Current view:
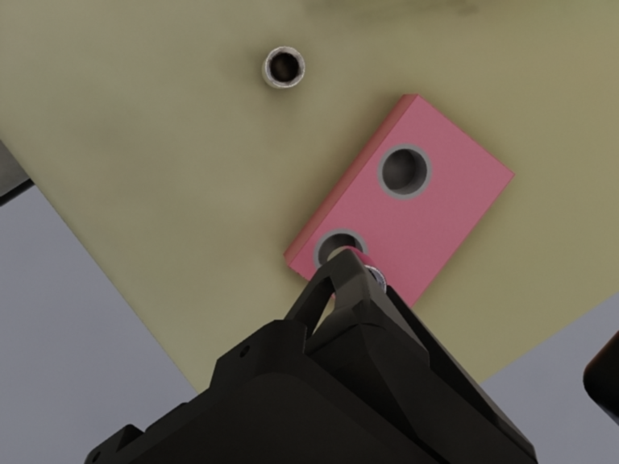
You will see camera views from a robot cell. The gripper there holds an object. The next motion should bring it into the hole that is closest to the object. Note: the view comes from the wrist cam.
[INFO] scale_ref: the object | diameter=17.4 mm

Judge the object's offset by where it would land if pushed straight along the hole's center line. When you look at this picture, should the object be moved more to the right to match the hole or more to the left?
right
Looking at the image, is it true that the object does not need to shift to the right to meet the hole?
No
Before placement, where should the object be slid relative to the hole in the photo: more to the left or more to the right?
It should be slid more to the right.
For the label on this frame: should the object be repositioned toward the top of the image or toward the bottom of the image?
Bottom
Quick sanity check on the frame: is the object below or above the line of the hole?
Above
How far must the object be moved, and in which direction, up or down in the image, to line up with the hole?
2.0 mm down
